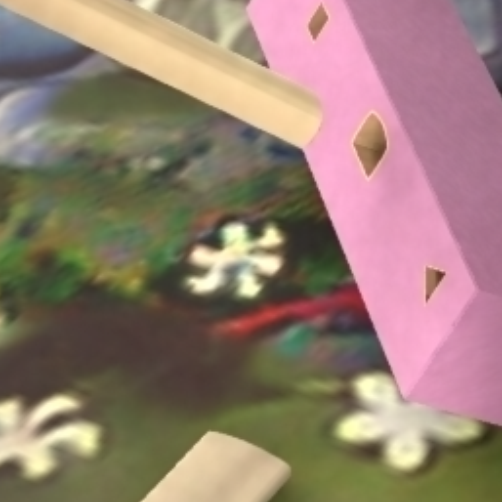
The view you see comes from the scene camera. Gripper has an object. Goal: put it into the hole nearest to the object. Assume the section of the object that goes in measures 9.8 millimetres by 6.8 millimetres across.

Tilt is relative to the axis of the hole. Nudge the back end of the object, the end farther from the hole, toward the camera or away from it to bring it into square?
Toward the camera
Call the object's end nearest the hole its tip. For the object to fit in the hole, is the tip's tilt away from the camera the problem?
No
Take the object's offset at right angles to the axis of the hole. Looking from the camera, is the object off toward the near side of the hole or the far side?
Near side
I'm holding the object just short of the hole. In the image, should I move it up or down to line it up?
down
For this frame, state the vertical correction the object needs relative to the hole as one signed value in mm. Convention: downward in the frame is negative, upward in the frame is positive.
-0.6 mm
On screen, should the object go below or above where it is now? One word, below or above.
below
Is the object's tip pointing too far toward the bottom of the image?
Yes
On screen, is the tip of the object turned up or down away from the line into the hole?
down
